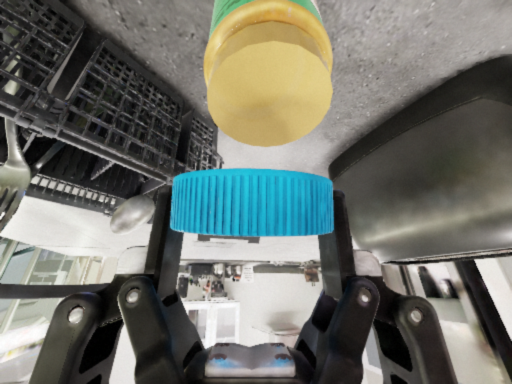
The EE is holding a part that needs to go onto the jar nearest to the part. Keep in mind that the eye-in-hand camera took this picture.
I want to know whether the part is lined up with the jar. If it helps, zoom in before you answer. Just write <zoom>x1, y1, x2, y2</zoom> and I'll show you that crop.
<zoom>110, 0, 410, 300</zoom>
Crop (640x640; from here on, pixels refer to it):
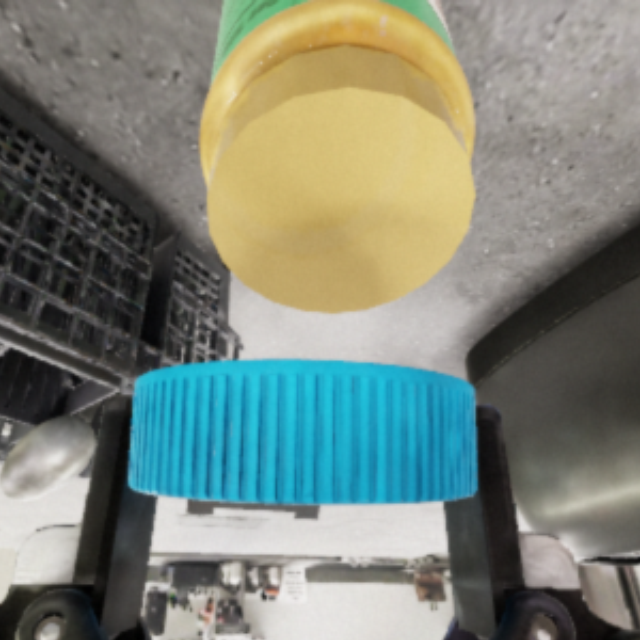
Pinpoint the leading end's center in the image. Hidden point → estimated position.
(305, 394)
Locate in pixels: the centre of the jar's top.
(338, 231)
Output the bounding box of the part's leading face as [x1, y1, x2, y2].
[135, 358, 474, 411]
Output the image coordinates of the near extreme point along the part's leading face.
(288, 358)
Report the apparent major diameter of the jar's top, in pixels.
268
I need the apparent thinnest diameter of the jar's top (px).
221
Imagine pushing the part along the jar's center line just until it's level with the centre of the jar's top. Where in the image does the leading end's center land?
(304, 251)
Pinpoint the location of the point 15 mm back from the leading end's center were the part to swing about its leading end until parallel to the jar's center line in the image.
(305, 457)
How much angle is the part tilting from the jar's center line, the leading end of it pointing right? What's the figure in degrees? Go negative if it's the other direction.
2.7
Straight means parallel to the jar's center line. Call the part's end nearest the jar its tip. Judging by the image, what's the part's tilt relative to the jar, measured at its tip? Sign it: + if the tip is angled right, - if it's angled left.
2.7°
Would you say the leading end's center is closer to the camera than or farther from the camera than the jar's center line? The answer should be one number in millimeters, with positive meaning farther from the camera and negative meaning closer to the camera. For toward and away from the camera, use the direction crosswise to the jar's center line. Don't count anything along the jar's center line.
6.2
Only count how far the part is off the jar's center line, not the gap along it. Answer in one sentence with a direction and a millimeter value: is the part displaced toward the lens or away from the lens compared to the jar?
It is displaced 6.2 mm away from the lens.
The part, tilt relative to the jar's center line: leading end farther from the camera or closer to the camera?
Closer
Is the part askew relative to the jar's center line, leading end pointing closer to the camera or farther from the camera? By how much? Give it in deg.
19.3° closer
